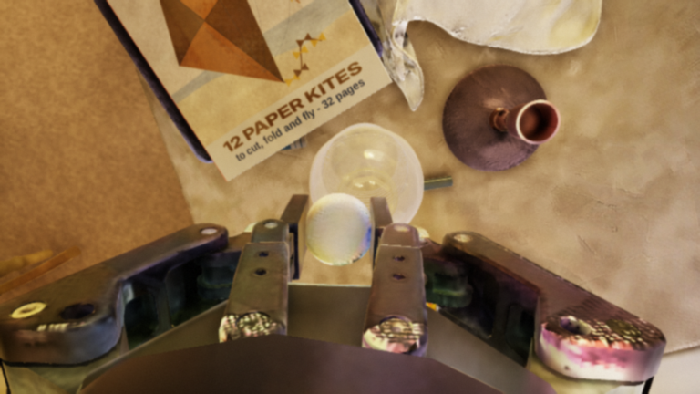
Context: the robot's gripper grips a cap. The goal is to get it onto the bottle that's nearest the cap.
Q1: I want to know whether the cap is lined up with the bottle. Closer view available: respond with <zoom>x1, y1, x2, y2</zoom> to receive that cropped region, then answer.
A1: <zoom>250, 160, 440, 350</zoom>
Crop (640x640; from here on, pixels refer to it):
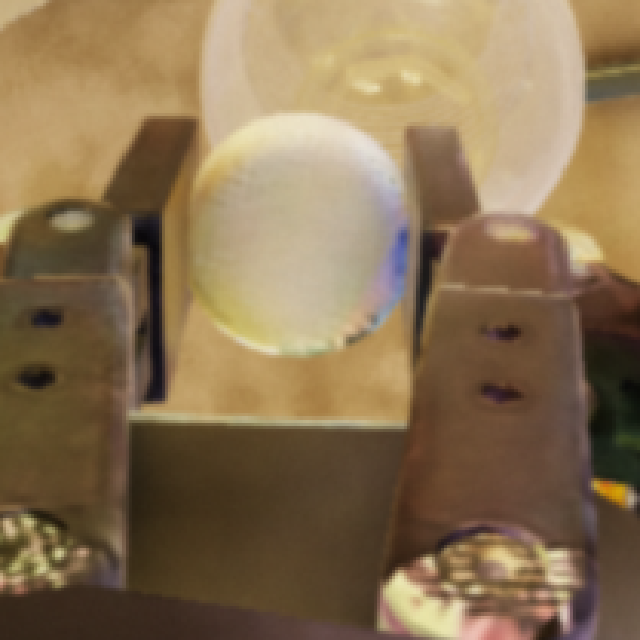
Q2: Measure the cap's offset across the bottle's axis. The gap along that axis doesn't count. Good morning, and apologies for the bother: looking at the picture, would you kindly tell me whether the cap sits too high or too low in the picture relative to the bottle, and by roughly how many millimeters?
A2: Too low, by 7.4 mm
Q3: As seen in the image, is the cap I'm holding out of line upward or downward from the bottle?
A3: downward
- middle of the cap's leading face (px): (299, 223)
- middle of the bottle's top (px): (395, 148)
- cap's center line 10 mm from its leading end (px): (297, 248)
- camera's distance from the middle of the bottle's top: 17.5 cm
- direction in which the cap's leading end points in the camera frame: [0.00, -0.23, 0.97]
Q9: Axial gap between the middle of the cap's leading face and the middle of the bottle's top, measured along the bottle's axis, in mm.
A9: Unclear from nearly end-on: about 0 to 13 mm. A look from the side would settle it.
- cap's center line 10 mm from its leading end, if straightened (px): (295, 247)
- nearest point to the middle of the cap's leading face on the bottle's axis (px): (397, 168)
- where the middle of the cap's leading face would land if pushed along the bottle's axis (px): (304, 200)
